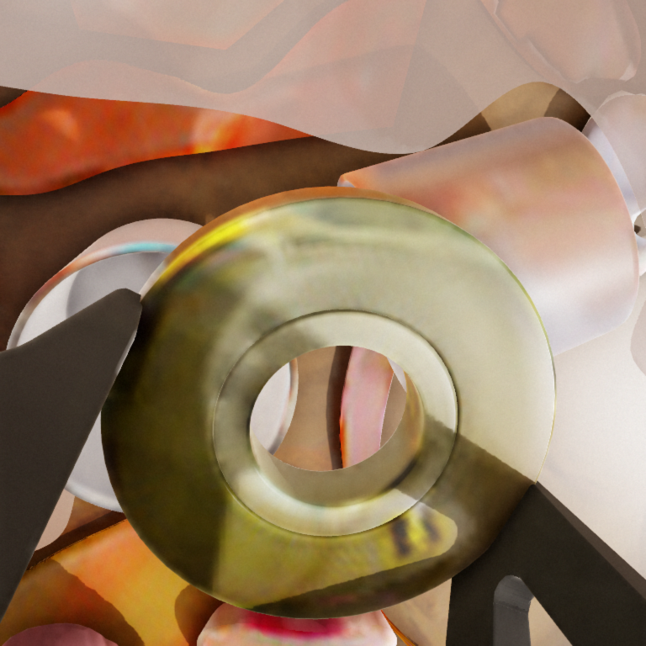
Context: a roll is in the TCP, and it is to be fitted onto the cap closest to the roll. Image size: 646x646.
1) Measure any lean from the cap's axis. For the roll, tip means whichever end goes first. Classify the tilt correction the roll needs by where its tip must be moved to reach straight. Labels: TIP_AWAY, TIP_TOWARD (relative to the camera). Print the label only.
TIP_AWAY
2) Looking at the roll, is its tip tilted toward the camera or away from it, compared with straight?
toward
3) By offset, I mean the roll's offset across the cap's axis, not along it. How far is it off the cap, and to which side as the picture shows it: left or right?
24 mm to the right
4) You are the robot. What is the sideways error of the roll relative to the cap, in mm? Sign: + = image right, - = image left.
+24 mm
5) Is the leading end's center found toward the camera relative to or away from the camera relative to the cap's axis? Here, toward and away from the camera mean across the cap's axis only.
Toward
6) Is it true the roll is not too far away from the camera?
Yes
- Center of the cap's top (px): [154, 387]
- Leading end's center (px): [327, 397]
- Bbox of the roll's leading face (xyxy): [109, 186, 528, 577]
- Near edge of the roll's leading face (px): [312, 186]
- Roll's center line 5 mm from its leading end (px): [332, 413]
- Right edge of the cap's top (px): [300, 370]
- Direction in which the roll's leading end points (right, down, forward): [-0.14, -0.31, 0.94]
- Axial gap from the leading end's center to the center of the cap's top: 14 mm
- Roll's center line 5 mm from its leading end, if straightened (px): [332, 412]
